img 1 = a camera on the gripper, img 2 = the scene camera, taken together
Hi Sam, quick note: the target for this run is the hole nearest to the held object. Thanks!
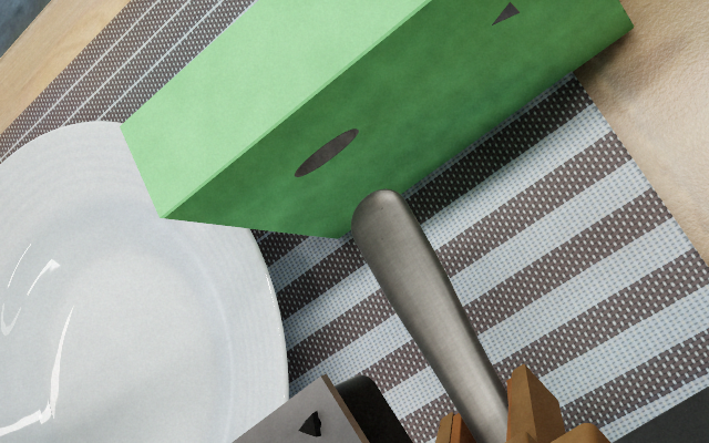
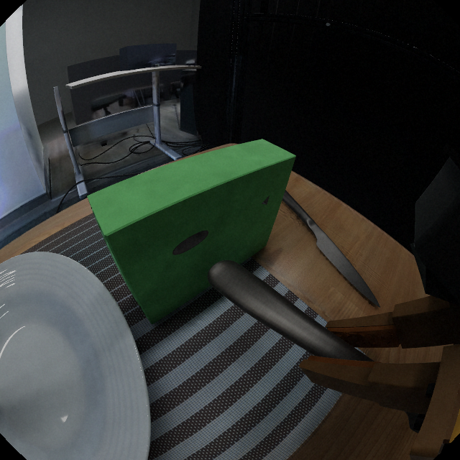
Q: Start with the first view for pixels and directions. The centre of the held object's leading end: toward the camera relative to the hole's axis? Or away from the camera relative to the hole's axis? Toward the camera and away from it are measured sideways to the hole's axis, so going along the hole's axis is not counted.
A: away

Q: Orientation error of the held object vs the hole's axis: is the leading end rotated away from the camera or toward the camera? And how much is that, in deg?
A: away, 8°

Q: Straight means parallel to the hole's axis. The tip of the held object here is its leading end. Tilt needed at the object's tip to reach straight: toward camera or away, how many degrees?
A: Toward, 8°

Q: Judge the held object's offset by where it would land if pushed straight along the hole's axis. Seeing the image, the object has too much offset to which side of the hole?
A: The right

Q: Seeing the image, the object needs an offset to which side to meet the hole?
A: The left
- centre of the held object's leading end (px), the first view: (366, 197)
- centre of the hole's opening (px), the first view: (326, 153)
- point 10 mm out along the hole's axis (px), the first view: (340, 181)
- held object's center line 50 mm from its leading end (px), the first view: (447, 343)
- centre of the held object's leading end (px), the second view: (214, 265)
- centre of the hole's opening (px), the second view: (191, 242)
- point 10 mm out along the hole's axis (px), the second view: (202, 254)
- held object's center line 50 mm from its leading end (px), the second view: (291, 323)
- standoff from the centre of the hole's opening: 0.0168 m
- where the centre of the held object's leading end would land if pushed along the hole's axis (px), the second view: (195, 246)
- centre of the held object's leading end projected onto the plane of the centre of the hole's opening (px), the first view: (341, 150)

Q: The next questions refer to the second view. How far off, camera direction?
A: 5.8 mm too far from the camera.

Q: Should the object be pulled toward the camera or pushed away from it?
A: pulled
